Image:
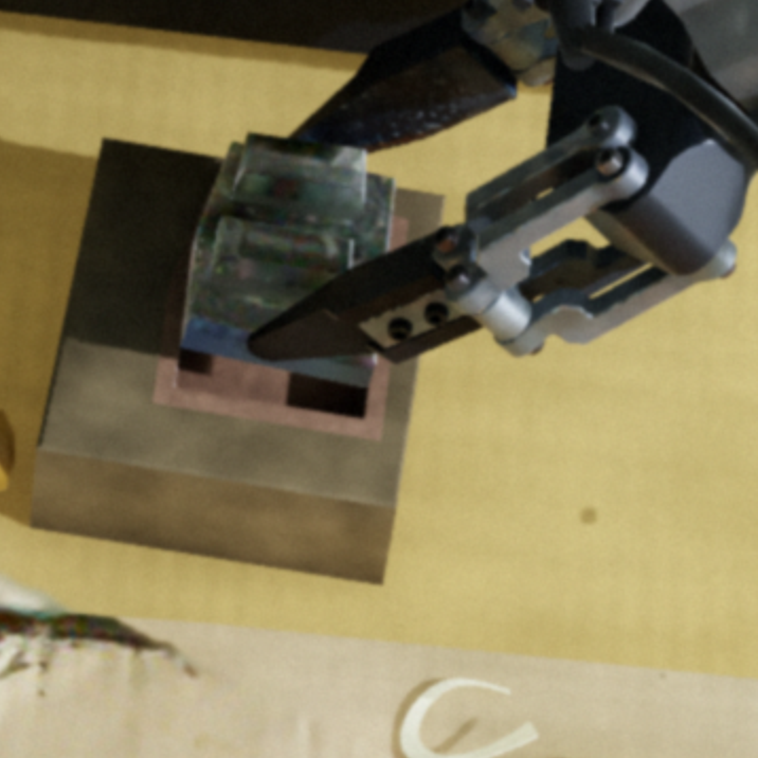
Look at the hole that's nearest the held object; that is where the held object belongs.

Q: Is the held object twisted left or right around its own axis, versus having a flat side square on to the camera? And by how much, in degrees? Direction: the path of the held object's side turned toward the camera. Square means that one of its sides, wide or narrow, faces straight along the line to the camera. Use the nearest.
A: 6° right
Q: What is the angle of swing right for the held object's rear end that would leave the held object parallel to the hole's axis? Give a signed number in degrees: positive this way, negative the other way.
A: -6
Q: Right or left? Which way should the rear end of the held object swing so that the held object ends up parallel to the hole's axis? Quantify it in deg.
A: 6° left
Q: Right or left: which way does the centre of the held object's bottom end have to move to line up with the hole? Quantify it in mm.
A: 0.3 mm right
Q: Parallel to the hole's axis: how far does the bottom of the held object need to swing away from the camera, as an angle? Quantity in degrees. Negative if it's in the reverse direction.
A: 0
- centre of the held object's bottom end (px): (285, 275)
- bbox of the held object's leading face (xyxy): [179, 168, 386, 387]
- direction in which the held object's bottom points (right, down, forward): [-0.26, 0.57, 0.78]
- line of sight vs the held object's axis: 39°
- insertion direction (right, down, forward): [-0.16, 0.59, 0.79]
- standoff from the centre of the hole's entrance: 12.0 mm
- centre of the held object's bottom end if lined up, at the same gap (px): (287, 275)
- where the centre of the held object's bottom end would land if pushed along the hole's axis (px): (281, 308)
